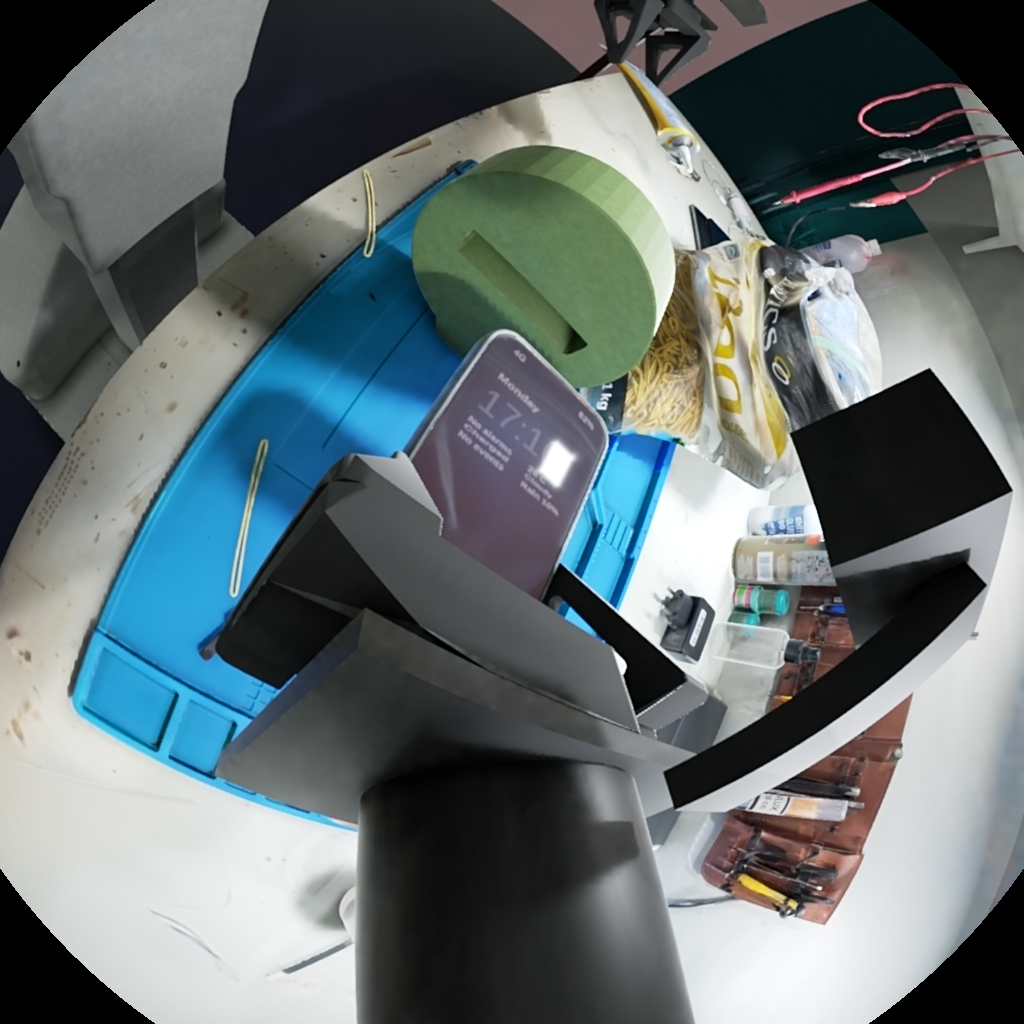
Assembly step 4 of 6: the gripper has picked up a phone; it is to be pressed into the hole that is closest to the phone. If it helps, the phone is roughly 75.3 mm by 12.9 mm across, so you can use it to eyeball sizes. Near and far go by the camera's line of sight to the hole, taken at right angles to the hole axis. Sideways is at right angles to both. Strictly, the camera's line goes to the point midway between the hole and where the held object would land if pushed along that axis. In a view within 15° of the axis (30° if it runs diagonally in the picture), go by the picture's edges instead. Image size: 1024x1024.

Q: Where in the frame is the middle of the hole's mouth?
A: (522, 294)

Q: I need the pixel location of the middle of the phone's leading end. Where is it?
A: (555, 380)

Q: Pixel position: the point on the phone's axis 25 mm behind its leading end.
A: (532, 421)

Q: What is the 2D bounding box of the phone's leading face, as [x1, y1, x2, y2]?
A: [497, 327, 607, 426]

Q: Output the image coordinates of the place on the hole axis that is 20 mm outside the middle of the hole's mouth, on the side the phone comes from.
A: (504, 318)

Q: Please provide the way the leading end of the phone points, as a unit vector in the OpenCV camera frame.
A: [0.42, -0.84, 0.35]

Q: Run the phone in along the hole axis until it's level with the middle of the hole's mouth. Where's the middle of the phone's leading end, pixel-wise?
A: (581, 333)

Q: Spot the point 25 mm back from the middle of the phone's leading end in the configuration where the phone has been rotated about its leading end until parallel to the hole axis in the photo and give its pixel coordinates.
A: (531, 421)

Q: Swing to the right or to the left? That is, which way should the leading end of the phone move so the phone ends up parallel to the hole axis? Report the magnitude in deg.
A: 1° right

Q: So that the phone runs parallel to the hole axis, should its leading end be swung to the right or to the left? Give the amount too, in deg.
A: 1° right
